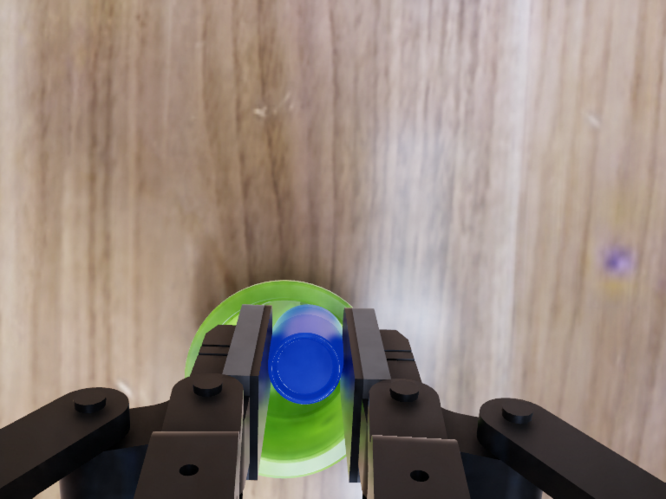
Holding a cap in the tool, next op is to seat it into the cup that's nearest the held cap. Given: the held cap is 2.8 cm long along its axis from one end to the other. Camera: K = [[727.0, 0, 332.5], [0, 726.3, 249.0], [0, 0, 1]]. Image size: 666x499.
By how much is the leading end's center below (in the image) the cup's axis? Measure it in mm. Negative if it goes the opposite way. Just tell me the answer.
-11.3
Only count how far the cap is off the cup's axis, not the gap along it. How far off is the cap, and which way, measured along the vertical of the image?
11.3 mm toward the top
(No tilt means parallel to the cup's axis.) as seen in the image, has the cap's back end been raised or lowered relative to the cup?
it's been lowered.
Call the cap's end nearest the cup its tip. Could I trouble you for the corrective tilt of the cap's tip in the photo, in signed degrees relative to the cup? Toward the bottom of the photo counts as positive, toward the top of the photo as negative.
+3°
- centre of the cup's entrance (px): [284, 380]
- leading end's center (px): [307, 340]
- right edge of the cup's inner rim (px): [365, 380]
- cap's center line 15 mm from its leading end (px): [306, 354]
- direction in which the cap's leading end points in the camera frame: [-0.01, -0.09, 1.00]
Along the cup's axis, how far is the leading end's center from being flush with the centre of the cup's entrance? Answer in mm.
Hard to tell from nearly end-on: about 0 to 12 mm. A look from the side would settle it.
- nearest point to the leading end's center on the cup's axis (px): [283, 385]
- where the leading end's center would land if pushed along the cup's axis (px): [308, 337]
